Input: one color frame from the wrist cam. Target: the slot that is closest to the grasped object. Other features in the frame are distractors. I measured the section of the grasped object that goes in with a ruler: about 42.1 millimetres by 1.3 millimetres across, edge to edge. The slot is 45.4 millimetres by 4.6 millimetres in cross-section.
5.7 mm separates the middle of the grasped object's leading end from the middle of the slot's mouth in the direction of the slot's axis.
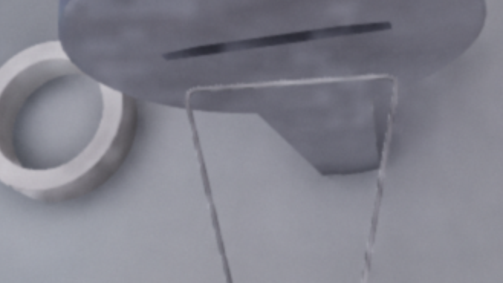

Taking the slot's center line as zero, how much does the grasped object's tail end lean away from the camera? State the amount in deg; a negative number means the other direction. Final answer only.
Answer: -0.6

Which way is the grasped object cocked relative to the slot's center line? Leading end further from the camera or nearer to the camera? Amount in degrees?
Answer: Further, 0.6 deg

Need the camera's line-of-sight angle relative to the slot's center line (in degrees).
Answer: 65.6 deg

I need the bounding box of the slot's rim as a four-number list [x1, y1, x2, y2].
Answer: [162, 22, 391, 59]

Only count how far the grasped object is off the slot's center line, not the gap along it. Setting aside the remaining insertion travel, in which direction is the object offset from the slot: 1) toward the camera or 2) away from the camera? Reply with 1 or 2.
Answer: 2

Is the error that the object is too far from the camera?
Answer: Yes

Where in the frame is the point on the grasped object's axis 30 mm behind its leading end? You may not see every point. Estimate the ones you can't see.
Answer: (297,229)

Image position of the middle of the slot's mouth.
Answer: (274,40)

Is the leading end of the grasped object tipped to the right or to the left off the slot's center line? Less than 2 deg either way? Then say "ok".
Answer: ok

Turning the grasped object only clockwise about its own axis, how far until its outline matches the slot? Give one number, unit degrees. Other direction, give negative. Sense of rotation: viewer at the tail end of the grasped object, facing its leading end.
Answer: -7.9

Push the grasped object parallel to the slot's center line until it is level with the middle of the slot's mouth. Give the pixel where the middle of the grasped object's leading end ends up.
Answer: (289,53)
